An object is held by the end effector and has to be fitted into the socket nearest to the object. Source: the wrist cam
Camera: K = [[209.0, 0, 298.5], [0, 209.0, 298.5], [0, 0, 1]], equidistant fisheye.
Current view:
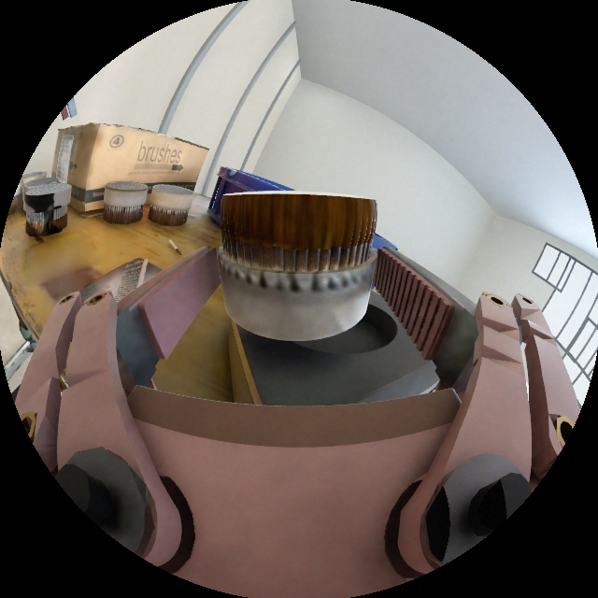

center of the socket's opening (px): (335, 317)
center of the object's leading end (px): (295, 294)
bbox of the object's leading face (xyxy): [224, 267, 366, 341]
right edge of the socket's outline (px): (394, 320)
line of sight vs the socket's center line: 65°
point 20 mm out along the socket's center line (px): (338, 289)
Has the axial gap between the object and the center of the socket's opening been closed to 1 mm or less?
no
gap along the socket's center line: 20 mm
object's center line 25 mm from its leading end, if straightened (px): (297, 250)
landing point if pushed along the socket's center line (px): (294, 324)
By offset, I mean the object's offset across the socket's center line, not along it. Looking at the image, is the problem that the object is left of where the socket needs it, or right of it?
It's left of it.
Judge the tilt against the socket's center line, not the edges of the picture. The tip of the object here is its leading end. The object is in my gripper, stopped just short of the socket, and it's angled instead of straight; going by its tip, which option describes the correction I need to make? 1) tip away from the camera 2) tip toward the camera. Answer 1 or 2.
2
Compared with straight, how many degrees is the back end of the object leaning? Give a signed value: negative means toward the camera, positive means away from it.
-10°
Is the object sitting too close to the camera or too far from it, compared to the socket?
Too close
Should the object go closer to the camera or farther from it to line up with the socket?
Farther
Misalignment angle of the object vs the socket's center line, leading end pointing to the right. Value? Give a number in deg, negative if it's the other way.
-1
